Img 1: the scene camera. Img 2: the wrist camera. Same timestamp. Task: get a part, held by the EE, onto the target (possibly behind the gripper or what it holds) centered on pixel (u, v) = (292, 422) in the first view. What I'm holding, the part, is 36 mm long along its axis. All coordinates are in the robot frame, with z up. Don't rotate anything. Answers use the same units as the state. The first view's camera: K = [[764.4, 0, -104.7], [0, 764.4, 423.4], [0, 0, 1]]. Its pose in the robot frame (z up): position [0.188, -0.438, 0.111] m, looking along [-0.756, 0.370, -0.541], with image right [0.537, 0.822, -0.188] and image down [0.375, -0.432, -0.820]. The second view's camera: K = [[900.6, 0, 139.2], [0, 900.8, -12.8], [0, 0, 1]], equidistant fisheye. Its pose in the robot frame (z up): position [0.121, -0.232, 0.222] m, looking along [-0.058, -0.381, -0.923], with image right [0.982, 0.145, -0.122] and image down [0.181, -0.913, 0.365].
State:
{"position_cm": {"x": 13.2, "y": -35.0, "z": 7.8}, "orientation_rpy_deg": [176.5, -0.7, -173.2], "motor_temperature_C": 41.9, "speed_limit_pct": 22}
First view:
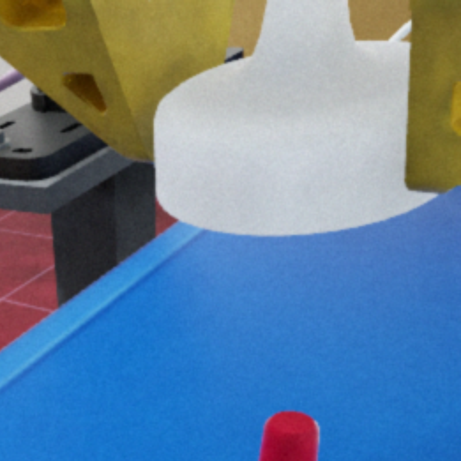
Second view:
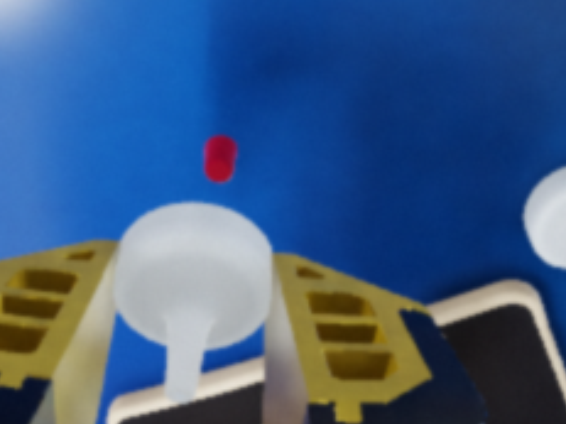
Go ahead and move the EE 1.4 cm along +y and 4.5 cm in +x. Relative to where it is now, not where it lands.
{"x": 4.5, "y": 1.4, "z": 0.0}

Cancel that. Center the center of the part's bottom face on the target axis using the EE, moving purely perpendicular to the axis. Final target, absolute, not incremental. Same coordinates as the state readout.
{"x": 13.5, "y": -35.0, "z": 7.8}
